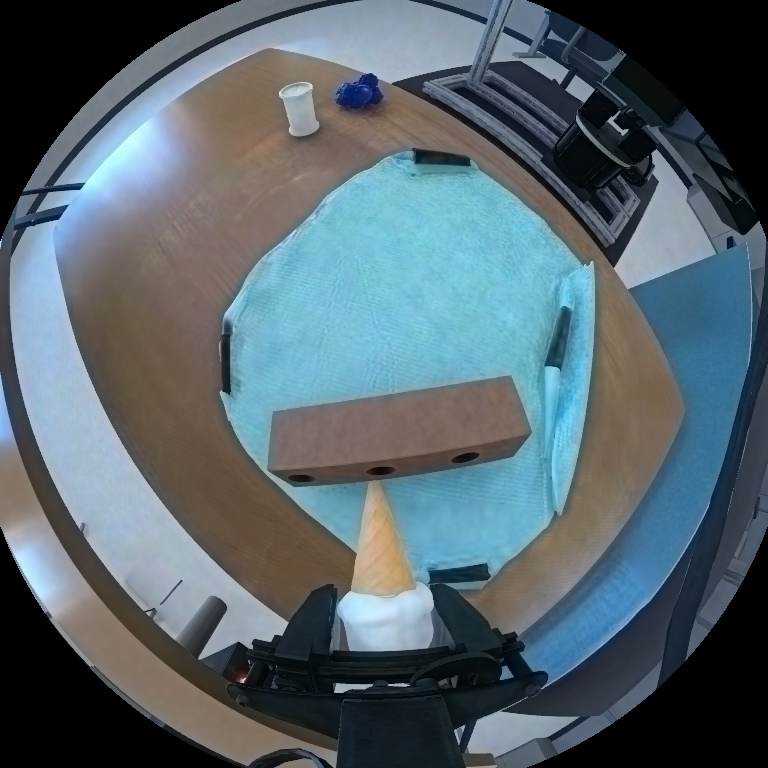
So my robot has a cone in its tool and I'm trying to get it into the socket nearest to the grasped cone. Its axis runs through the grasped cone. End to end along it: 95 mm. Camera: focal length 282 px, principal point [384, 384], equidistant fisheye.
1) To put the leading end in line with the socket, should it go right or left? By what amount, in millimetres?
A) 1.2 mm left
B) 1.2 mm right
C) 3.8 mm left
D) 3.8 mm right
D
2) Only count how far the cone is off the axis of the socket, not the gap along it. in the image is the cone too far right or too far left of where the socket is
too far left
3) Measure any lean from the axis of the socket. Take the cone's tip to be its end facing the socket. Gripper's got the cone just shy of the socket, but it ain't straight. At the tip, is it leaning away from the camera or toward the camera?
Toward
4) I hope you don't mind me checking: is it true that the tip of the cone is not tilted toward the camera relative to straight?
No
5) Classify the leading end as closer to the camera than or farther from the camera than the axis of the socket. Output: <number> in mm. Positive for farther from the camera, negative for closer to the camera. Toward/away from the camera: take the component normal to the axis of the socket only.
1.7
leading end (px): [374, 480]
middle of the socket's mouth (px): [381, 471]
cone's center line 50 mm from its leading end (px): [383, 583]
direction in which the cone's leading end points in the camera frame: [-0.09, -0.84, 0.54]
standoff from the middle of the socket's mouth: 4.0 mm
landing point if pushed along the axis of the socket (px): [373, 472]
